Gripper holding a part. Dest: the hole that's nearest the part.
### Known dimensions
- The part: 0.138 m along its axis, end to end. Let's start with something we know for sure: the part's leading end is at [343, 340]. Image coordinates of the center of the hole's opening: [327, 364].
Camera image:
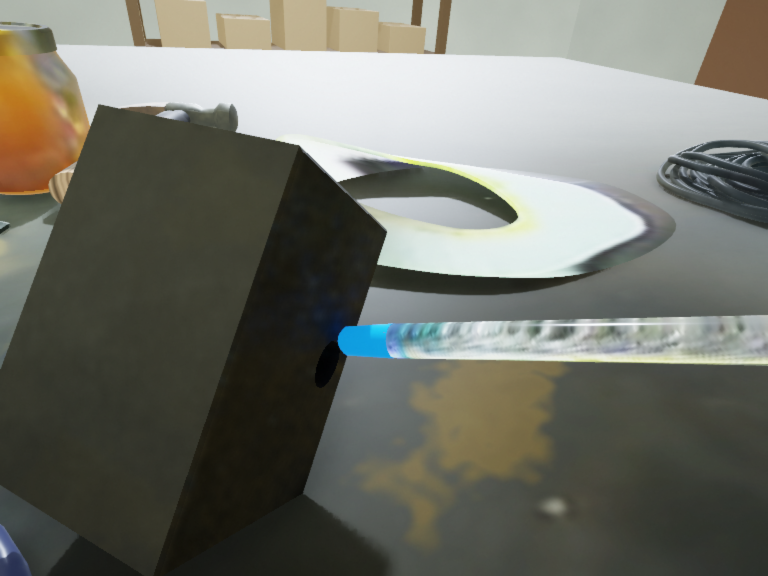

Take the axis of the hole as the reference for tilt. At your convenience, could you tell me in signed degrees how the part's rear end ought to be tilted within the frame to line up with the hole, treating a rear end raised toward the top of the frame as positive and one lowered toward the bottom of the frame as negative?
-15°
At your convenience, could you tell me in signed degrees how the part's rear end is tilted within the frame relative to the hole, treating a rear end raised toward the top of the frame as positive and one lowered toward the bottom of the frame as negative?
+15°
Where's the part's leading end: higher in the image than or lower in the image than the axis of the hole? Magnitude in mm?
Higher, 7 mm
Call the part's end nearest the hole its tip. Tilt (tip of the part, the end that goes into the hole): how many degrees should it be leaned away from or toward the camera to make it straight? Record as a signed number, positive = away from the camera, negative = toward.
-16°
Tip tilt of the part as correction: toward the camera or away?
As correction, the tip should be tilted 16° toward the camera.
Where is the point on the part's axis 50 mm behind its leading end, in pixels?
[544, 340]
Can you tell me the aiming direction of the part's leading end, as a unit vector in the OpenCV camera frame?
[-0.87, 0.06, 0.50]
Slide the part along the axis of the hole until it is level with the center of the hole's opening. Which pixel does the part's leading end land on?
[335, 338]
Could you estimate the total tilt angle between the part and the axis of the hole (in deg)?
22°
